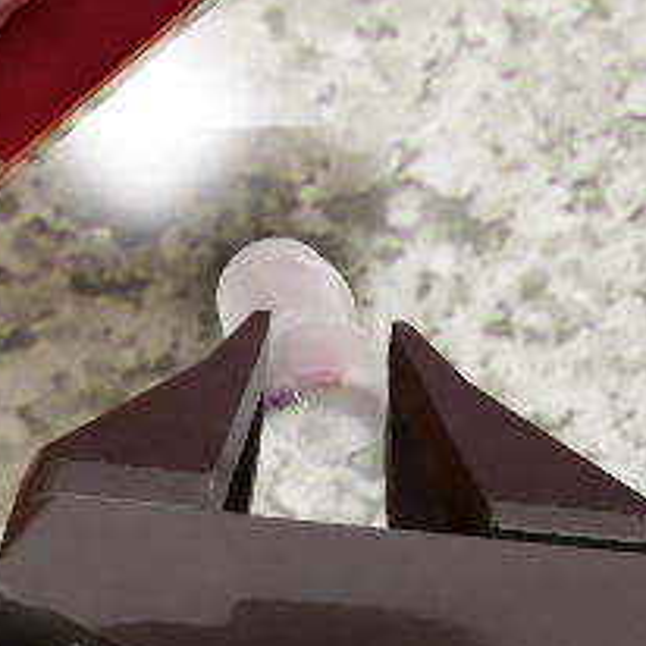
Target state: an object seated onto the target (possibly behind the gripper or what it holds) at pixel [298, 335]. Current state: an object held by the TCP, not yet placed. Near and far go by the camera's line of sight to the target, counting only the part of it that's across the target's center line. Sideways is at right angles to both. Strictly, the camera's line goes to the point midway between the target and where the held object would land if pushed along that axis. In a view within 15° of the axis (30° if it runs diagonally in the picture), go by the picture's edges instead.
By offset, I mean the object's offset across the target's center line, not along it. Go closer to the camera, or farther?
Farther.
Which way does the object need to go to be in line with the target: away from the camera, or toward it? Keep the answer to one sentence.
It needs to go away from the camera.
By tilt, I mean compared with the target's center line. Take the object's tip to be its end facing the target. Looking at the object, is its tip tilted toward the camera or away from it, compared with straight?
toward
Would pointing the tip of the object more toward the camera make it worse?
Yes
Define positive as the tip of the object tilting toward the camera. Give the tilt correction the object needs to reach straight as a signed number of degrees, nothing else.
-20
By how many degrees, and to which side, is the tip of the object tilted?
25° to the right
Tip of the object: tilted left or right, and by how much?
Right by 25°
